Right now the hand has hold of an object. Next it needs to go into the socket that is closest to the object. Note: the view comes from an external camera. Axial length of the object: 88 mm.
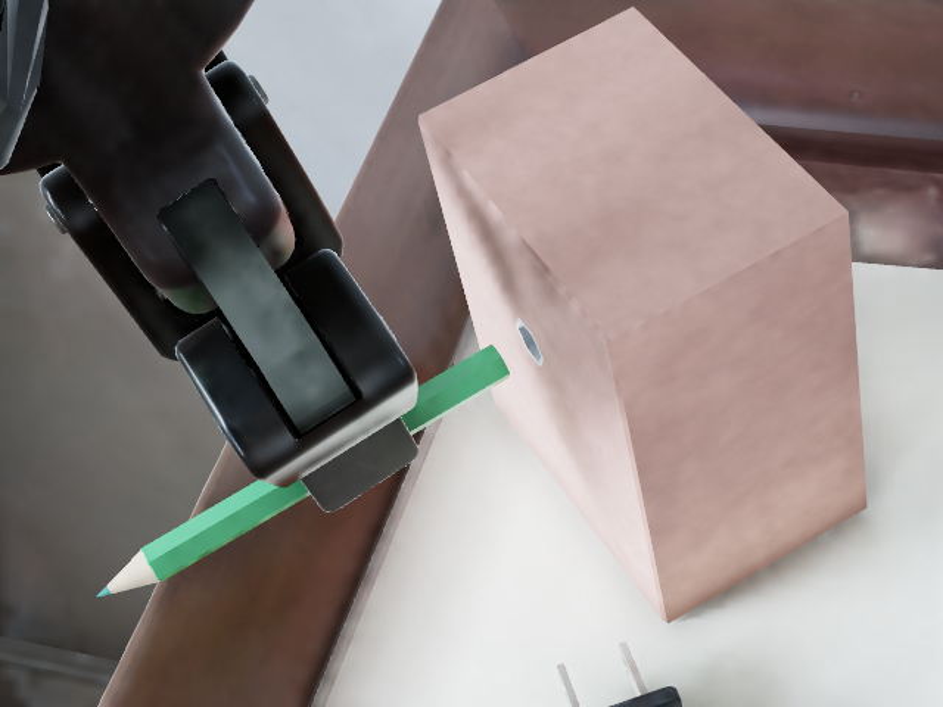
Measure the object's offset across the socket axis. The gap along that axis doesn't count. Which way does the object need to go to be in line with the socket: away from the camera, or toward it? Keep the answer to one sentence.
It needs to go toward the camera.
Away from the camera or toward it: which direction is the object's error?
Away from the camera.
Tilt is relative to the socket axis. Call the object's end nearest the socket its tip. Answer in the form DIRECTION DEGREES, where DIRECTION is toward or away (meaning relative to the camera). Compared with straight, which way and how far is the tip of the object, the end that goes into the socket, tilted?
toward 5
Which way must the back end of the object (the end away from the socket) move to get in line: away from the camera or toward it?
Toward it
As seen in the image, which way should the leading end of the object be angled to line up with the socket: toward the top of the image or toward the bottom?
bottom
